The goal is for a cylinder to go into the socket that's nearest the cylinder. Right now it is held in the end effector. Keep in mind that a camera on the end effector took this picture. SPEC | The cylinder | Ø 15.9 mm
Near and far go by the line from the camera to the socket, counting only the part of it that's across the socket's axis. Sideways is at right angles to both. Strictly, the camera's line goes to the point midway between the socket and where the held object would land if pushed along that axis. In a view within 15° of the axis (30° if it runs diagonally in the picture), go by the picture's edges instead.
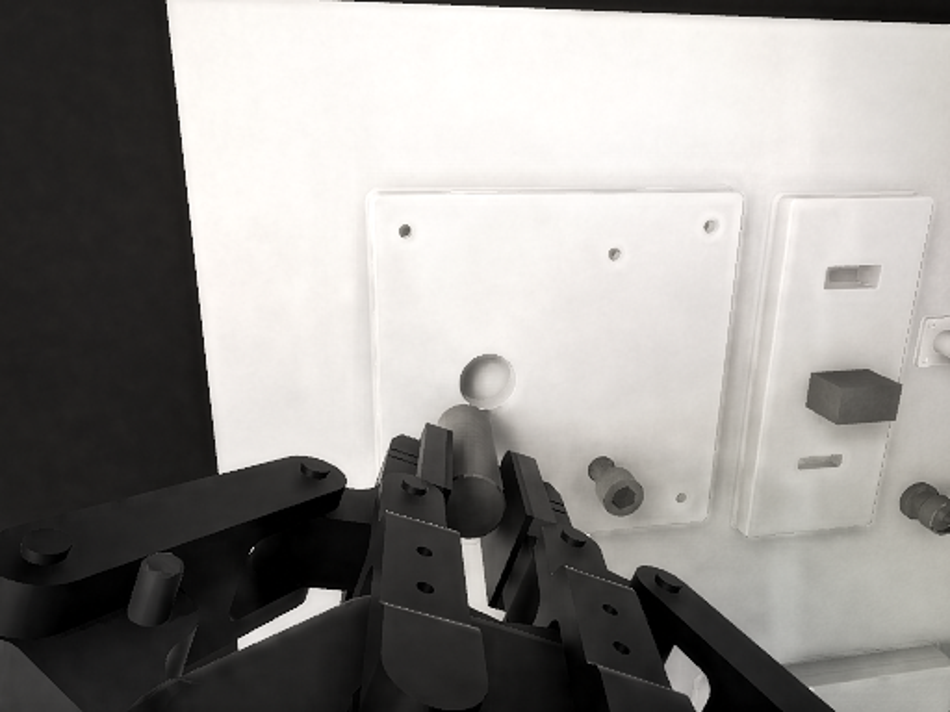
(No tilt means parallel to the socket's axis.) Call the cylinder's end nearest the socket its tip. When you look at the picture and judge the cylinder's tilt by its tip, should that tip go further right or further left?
The tip should go further left.
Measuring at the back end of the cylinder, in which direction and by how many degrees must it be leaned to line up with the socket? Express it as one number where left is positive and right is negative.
-6°
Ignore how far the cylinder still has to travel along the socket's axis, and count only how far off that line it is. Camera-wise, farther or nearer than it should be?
Farther
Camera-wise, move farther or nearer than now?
Nearer
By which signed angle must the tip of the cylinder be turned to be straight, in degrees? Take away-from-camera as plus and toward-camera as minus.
-6°
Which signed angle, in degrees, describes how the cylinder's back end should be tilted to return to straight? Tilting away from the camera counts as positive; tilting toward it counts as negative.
+6°
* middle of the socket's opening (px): (488, 382)
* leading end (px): (463, 429)
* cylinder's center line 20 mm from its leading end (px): (466, 456)
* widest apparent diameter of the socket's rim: 58 px
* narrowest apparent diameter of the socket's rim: 52 px
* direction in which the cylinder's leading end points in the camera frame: [-0.04, -0.25, 0.97]
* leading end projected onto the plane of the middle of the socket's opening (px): (458, 417)
